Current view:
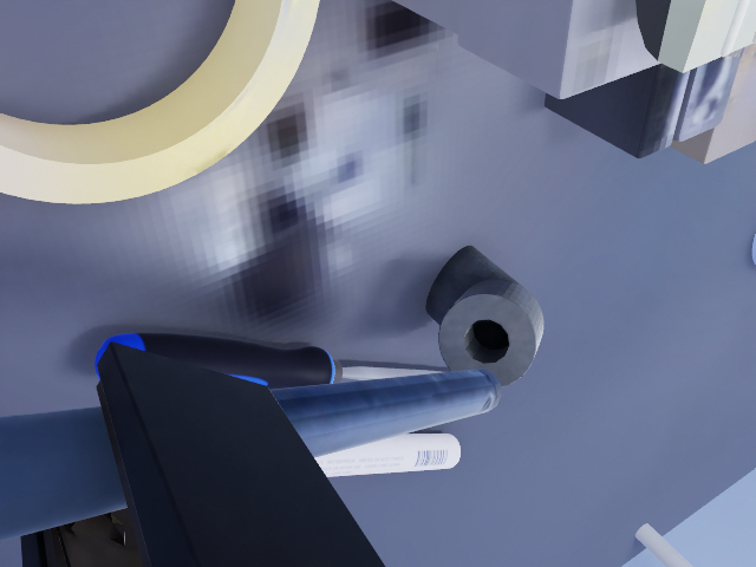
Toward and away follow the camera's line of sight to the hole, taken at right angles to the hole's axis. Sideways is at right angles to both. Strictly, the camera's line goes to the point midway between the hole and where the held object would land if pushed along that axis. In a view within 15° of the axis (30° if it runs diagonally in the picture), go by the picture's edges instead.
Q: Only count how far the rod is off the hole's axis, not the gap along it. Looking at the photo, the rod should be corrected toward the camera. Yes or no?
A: Yes
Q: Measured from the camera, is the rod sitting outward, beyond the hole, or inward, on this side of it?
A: Outward
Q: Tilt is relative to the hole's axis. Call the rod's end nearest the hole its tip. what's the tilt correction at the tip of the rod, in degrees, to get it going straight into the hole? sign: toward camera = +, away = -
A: +8°
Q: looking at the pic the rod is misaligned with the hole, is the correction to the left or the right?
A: to the left
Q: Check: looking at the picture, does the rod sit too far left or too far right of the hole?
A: Too far right
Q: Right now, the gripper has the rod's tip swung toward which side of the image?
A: Right
